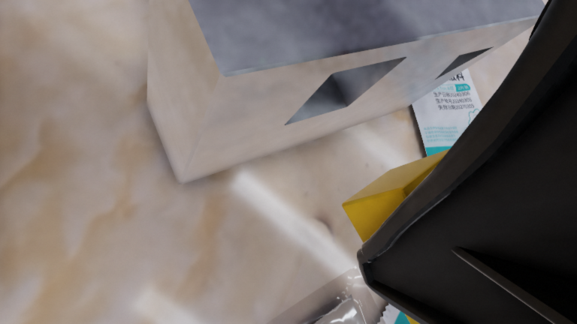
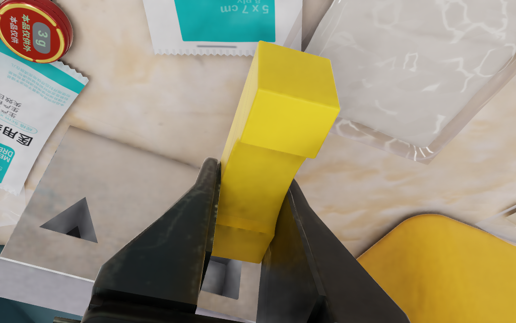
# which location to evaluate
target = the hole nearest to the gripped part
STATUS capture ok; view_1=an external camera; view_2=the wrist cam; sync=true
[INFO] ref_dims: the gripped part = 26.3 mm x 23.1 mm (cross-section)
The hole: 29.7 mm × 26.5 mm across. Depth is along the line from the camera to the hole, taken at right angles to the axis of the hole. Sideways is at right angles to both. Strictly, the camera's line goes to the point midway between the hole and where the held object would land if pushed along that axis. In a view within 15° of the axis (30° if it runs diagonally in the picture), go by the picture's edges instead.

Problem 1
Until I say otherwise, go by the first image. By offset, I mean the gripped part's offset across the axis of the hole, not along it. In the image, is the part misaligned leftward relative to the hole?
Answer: No
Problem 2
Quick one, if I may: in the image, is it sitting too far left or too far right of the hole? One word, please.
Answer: right
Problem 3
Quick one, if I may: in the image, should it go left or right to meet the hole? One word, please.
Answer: left
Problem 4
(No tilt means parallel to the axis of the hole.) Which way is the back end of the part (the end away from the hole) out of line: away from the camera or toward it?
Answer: Away from the camera
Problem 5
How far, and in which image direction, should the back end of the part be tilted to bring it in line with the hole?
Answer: 4° to the left
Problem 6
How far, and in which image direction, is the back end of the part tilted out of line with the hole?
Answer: 4° to the right
